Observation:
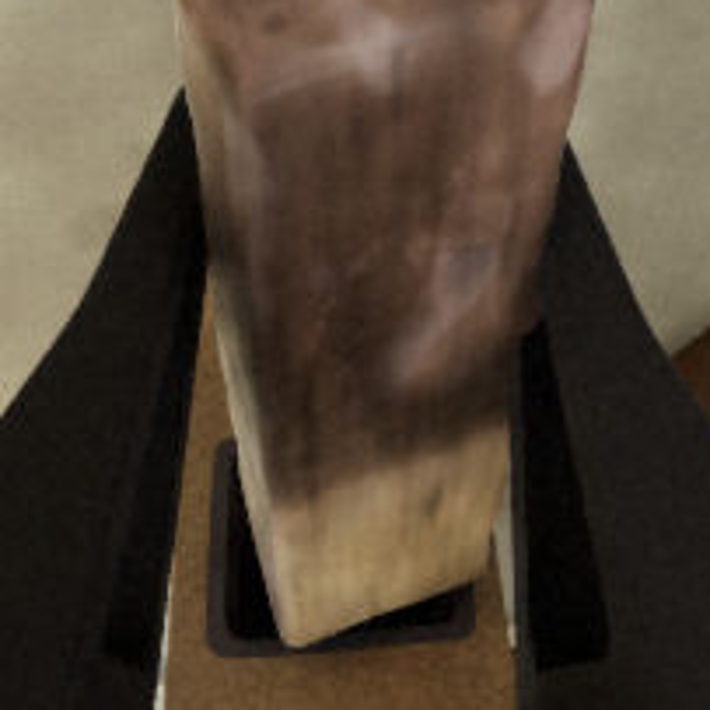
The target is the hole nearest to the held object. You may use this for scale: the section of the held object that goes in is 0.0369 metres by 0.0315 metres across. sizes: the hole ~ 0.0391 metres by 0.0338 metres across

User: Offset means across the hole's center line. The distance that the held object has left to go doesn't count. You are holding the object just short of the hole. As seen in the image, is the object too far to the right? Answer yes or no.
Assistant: Yes
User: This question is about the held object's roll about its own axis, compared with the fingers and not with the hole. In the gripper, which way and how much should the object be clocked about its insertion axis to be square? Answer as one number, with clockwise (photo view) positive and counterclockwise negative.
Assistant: 19°
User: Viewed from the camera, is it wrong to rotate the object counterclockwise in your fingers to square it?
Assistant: Yes
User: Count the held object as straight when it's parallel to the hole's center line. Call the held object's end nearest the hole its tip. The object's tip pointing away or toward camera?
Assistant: away
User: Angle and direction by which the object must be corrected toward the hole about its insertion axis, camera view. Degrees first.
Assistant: 15° clockwise
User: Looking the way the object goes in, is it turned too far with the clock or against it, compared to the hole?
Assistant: Against it
